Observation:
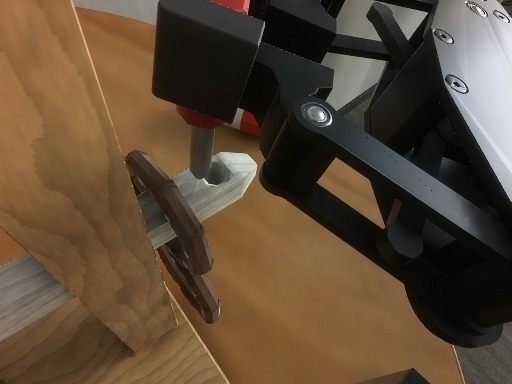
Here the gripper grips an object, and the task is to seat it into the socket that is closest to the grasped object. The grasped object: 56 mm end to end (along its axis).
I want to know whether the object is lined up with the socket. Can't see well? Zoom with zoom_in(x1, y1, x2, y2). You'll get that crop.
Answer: zoom_in(150, 80, 280, 210)
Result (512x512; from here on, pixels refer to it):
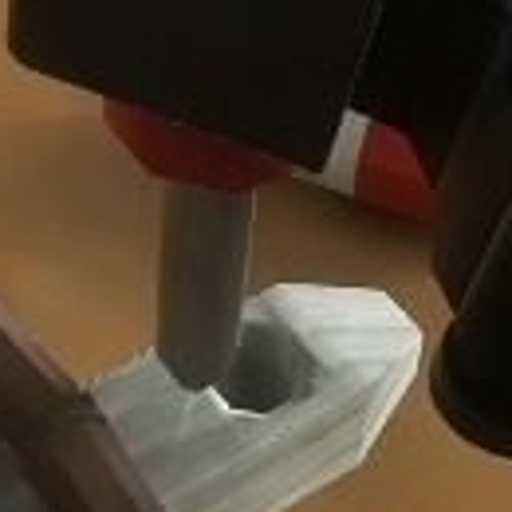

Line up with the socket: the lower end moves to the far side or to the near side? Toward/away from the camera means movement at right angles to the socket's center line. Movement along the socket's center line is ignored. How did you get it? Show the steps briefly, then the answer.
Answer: Lower end at [194, 380], socket at [255, 368]
Gap along the axis ≈ 3.0 mm
Pushed straight in, it lands at [195, 402]
Its miss has a component of 33.3 px to the near side
Scale that way ≈ 10.05 px/mm
Offset = 33.3 / 10.05 = 3.3 mm
Answer: Far side

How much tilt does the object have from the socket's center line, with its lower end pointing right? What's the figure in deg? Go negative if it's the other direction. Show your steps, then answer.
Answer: Lower end at [194, 380]
20 mm back along its center line: [209, 200]
If it were straight, that would be at [186, 209]
The difference has a component of 22.6 px right
At about 15.02 px/mm, that's 22.6 / 15.02 = 1.5 mm
Its rear end leans asin(1.5 / 20) = 4° that way, so its lower end points left
Answer: -4

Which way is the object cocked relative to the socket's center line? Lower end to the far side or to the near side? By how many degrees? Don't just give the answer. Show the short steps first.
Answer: If it were straight, the object would be seen about 35° from end-on
It's seen about 38° from end-on
Its rear end leans 38 - 35 = 3° to the far side, so its lower end points to the near side
Answer: 3 deg to the near side

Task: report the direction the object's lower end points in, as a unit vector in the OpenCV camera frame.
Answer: [-0.18, 0.58, 0.80]

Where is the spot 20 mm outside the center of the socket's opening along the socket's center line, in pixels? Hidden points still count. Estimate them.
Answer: [258, 203]

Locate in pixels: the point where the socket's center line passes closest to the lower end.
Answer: [255, 347]

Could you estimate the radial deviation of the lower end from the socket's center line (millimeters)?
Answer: 5.9
